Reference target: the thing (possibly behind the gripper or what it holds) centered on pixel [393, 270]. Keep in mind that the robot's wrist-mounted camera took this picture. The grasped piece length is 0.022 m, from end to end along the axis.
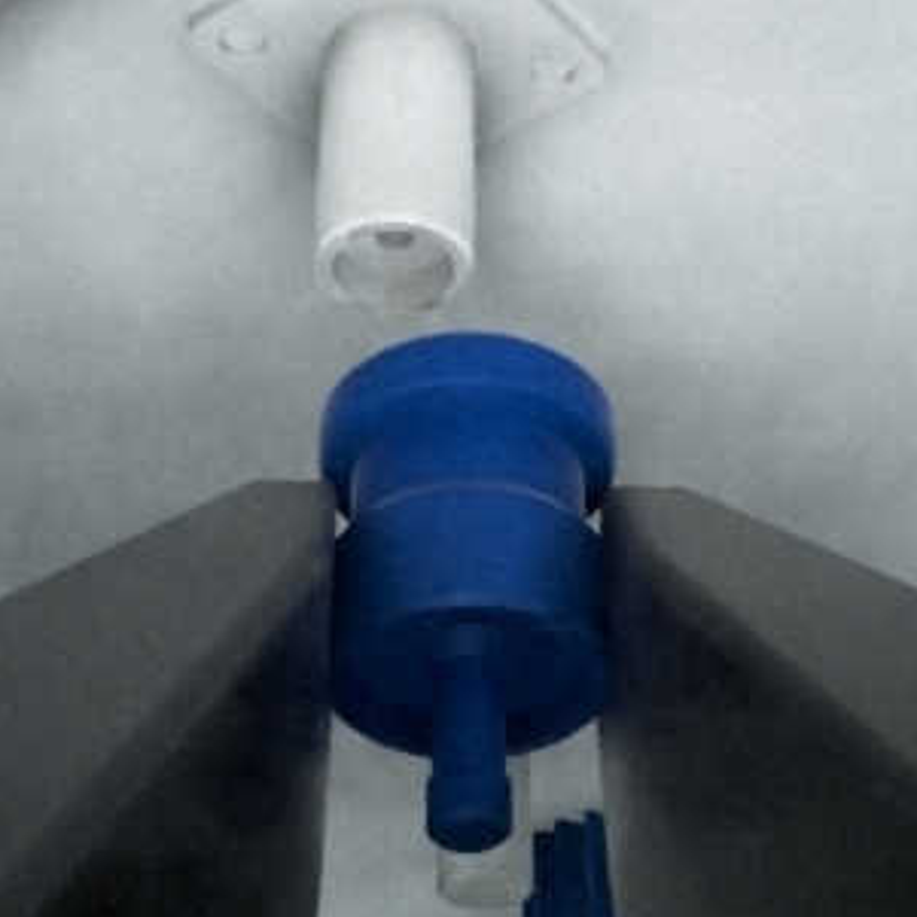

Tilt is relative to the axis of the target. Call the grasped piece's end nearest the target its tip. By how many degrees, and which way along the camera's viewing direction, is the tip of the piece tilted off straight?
5° away from the camera
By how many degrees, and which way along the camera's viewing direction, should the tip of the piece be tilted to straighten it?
5° toward the camera
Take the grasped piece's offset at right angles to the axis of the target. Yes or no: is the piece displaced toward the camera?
No
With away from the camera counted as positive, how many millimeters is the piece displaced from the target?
2.4 mm
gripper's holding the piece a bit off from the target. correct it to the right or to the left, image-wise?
to the left
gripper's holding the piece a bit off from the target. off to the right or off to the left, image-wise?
to the right
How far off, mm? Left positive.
-3.8 mm
